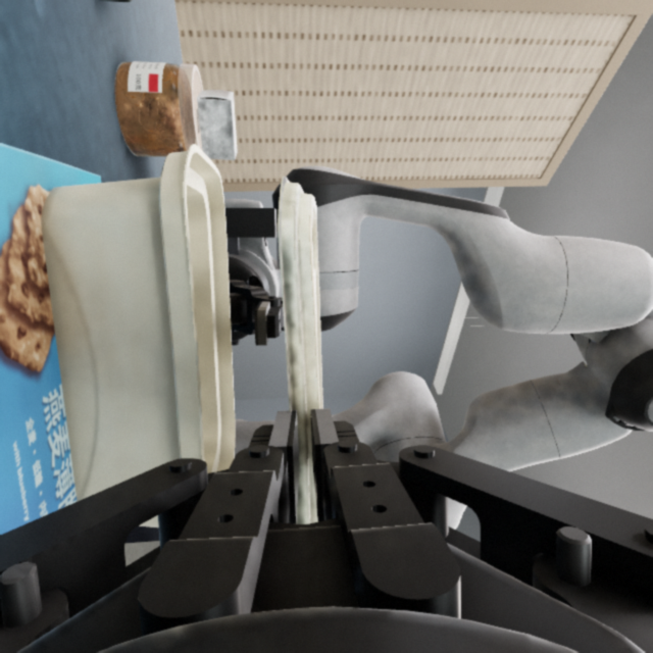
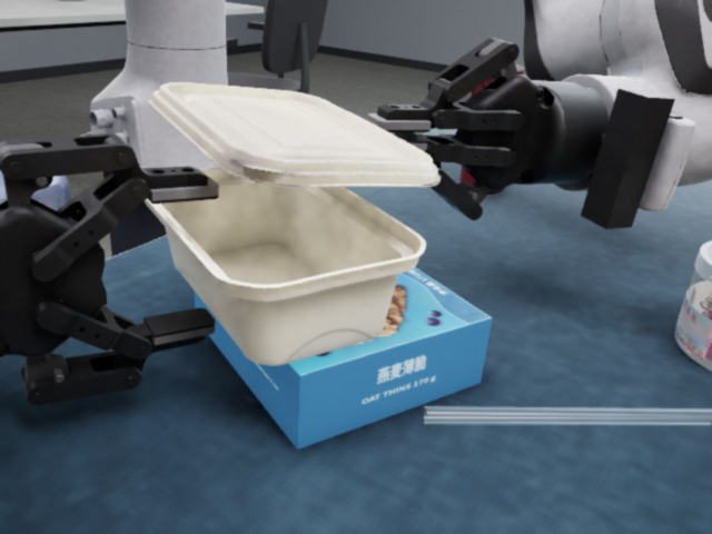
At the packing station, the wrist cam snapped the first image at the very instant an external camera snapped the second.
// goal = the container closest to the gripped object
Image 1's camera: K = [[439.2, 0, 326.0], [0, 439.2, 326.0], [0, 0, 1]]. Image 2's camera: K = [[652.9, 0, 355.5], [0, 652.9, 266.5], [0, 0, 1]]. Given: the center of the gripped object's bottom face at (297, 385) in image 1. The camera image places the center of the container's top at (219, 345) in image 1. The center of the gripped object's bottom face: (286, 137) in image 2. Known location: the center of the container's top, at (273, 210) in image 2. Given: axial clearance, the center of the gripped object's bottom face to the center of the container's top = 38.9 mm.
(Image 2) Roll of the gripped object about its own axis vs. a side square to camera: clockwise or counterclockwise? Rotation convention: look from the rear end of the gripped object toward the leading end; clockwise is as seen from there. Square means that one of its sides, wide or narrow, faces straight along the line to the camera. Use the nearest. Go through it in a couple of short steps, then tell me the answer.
Across its leading end, its midline runs from (178, 133) to (376, 140)
Square to the camera, that would run from (175, 120) to (391, 153)
So it's rolled about 27° counterclockwise
=> counterclockwise
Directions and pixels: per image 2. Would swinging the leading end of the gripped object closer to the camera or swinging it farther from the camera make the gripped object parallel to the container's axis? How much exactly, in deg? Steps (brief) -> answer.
If it were straight, the gripped object would be seen about 75° from end-on
It's seen about 77° from end-on
Its rear end leans 77 - 75 = 2° farther from the camera, so its leading end points closer to the camera
=> 2 degrees farther
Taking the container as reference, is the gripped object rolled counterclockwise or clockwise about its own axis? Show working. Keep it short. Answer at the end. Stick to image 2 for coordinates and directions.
Across its leading end, its midline runs from (178, 133) to (376, 140)
Matched to the container, that would run from (179, 134) to (374, 139)
So it's rolled about 2° clockwise
=> clockwise
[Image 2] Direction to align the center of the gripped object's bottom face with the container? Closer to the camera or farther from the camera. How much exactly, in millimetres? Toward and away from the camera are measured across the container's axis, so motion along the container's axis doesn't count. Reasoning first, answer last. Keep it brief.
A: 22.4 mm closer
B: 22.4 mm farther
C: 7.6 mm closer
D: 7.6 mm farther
Image 2: leading end at (286, 137), container at (273, 210)
Image 1: leading end at (297, 385), container at (219, 345)
Let g be the gap along the axis, d the offset away from image 2's camera, and s the offset to the right in image 2
s ≈ 7.0 mm
In image 2 it looks 44.4 mm out along the axis: 0.93 g + 0.36 d = 44.4
In image 1 it looks 20.5 mm across the axis (down is positive): 0.98 d - 0.21 s = 20.5
Solving: g = 39.1 mm, d = 22.4 mm
=> A
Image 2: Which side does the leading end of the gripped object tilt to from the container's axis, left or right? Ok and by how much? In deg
6 degrees left
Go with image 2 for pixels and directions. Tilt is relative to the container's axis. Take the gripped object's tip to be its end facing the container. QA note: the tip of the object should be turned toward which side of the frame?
Right
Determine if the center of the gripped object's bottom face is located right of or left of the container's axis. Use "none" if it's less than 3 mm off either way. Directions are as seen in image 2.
right
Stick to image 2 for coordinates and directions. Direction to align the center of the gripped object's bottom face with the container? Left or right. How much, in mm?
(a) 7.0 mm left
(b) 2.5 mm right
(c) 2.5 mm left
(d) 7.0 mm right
a
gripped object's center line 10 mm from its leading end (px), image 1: (318, 384)
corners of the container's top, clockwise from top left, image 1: (182, 126), (224, 176), (236, 449), (211, 594)
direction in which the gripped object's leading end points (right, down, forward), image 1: [-1.00, 0.03, 0.00]
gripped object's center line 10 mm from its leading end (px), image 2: (288, 120)
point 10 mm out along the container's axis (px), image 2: (273, 194)
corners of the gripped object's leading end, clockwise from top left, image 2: (137, 94), (312, 106), (464, 188), (240, 190)
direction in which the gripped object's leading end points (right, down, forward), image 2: [-0.17, 0.90, 0.40]
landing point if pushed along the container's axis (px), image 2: (284, 197)
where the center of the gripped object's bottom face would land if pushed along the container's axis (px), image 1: (216, 388)
